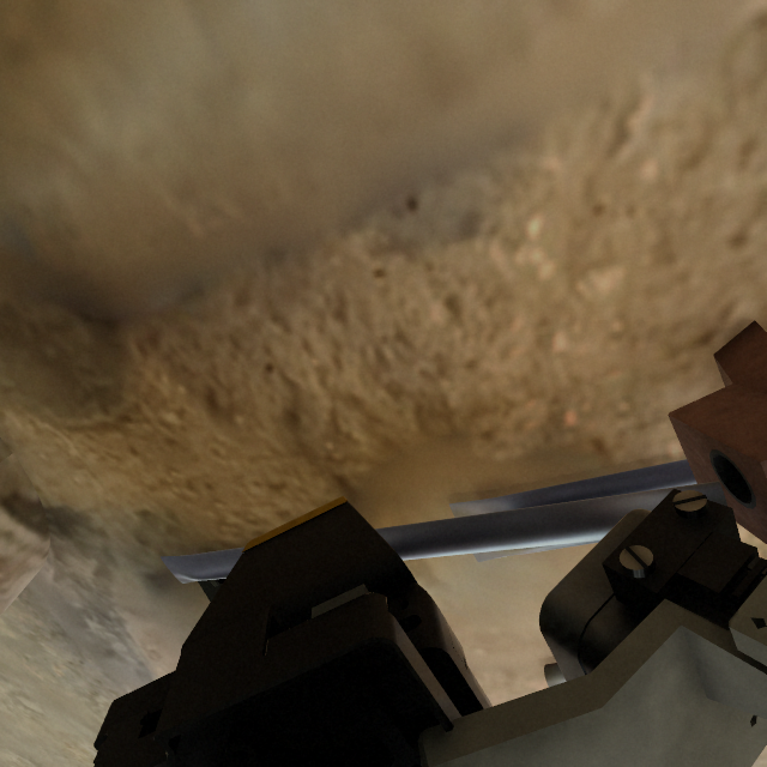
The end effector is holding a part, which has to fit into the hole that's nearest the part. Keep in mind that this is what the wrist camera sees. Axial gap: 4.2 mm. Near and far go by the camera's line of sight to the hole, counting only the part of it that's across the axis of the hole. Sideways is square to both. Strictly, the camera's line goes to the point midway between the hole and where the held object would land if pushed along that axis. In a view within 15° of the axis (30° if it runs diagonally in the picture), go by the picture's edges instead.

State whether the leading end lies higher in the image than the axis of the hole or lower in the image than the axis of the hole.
Lower

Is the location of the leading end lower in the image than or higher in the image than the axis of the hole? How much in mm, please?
4.7 mm lower

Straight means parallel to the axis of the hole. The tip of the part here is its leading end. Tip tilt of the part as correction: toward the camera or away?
As correction, the tip should be tilted 15.6° away from the camera.

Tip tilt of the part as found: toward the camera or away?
As found, the tip is tilted 15.6° toward the camera.

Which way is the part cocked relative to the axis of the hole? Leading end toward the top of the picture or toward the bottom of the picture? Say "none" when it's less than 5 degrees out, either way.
Down

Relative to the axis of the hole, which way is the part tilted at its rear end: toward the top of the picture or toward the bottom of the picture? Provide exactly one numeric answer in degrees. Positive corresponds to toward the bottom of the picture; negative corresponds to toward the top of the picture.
-16.9

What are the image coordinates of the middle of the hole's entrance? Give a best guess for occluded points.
(731, 478)

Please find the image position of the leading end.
(726, 503)

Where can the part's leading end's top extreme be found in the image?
(719, 480)

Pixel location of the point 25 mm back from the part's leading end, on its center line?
(620, 516)

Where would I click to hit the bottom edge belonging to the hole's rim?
(749, 503)

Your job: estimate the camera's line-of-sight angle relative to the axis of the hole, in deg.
70.9

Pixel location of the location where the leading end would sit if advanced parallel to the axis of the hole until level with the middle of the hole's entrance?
(742, 496)

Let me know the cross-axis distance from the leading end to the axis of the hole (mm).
4.8
